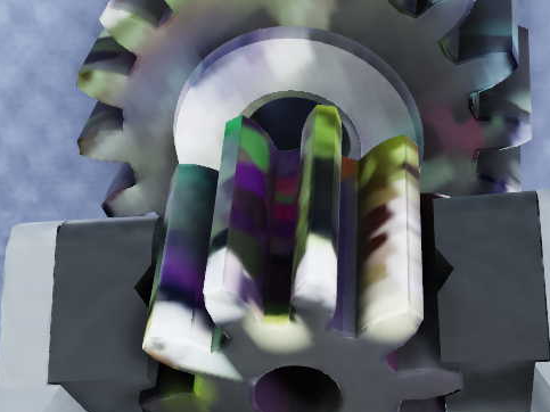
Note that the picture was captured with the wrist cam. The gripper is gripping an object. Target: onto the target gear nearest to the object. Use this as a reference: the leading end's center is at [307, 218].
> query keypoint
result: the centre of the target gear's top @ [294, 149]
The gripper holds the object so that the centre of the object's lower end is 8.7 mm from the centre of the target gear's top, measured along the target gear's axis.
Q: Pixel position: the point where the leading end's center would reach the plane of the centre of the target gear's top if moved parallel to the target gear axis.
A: [316, 176]

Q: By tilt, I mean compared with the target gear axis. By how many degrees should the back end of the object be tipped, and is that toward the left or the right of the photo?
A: 6°, toward the left.

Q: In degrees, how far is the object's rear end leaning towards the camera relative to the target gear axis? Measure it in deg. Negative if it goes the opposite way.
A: -7

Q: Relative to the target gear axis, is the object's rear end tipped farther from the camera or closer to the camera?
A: Farther

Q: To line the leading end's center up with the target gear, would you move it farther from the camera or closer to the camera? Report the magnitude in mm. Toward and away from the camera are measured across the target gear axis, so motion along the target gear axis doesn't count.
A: 2.7 mm closer

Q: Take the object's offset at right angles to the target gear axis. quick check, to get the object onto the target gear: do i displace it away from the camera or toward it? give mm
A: toward the camera, 2.7 mm
